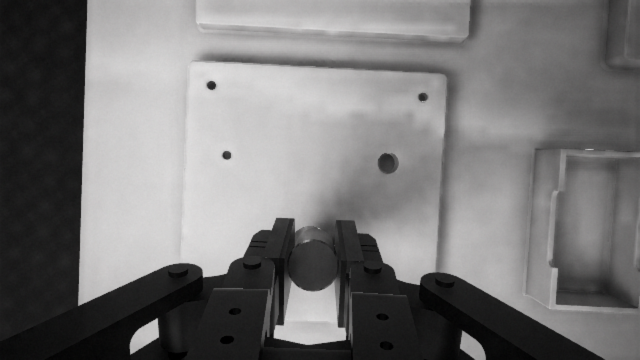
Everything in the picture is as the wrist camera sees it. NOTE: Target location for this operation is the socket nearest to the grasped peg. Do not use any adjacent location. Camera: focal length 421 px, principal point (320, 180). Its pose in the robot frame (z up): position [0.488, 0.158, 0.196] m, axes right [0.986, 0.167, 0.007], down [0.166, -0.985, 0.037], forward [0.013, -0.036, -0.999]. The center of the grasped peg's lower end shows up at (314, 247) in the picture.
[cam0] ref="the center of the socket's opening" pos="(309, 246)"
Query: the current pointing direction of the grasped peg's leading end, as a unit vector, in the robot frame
[0.02, -0.08, -1.00]

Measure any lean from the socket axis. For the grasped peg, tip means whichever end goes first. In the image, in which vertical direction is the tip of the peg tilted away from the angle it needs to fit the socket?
Down

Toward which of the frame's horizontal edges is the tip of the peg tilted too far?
Toward the bottom edge

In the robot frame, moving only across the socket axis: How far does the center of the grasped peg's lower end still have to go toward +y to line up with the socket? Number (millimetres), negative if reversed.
0

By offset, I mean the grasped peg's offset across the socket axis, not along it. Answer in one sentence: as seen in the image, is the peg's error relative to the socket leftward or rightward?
Its error is rightward.

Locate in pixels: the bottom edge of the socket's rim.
(309, 266)

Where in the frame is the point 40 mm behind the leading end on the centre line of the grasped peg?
(313, 261)

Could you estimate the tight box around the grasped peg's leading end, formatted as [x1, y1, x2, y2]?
[295, 228, 333, 266]

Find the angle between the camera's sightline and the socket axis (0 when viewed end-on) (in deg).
11 deg

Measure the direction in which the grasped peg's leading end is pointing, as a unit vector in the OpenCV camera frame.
[0.00, 0.04, 1.00]

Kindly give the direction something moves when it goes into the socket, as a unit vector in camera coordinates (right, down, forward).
[-0.01, -0.04, 1.00]

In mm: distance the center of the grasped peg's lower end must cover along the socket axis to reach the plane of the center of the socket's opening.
Hard to tell from nearly end-on: probably 0 to 20 mm. A look from the side would settle it.

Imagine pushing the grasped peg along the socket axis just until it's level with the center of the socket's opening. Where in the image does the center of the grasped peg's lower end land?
(314, 245)

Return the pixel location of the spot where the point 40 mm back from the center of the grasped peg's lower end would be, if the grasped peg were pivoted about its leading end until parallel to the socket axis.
(313, 271)

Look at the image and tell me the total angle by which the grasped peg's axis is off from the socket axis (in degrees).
5 deg
